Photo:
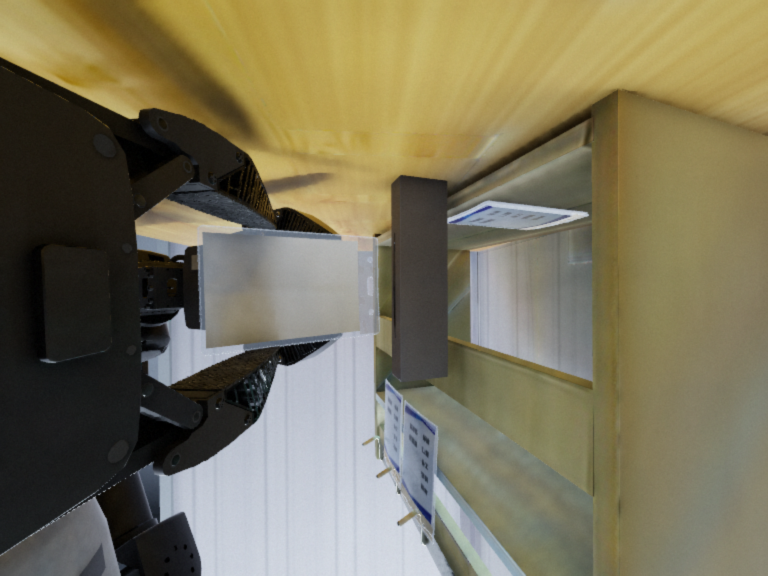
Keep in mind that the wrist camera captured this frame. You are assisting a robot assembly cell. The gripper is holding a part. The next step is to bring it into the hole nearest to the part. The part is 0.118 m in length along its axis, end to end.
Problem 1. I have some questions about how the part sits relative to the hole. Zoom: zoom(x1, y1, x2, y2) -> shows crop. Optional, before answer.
zoom(180, 150, 470, 440)
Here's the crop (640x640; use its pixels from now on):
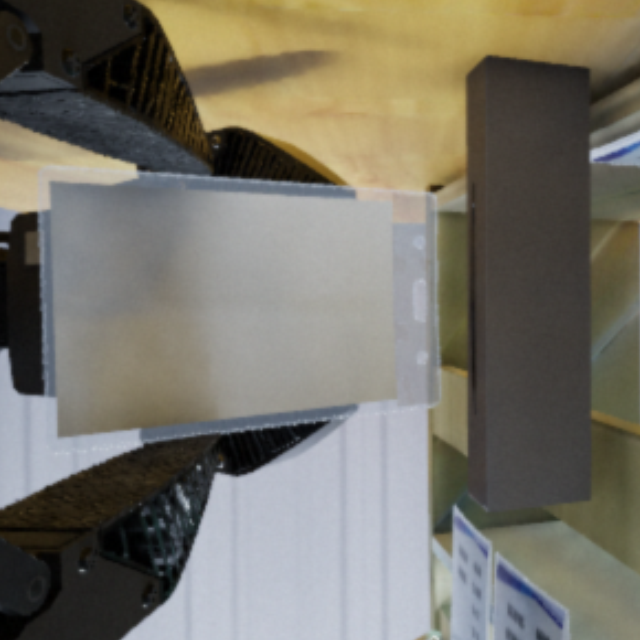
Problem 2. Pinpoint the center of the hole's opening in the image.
(473,298)
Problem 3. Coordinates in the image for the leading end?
(438,299)
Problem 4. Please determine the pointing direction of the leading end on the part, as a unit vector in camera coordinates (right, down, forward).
[0.86, -0.03, 0.51]
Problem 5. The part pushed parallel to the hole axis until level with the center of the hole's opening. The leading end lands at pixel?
(493,299)
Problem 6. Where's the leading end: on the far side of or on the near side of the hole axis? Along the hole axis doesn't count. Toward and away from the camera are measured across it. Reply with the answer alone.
Near side
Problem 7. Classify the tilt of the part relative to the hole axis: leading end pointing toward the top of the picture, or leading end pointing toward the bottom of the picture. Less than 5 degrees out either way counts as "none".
none
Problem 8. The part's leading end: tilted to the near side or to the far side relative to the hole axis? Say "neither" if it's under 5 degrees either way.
Far side
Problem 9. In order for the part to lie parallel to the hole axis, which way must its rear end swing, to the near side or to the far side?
Far side
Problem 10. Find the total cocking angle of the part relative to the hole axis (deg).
12
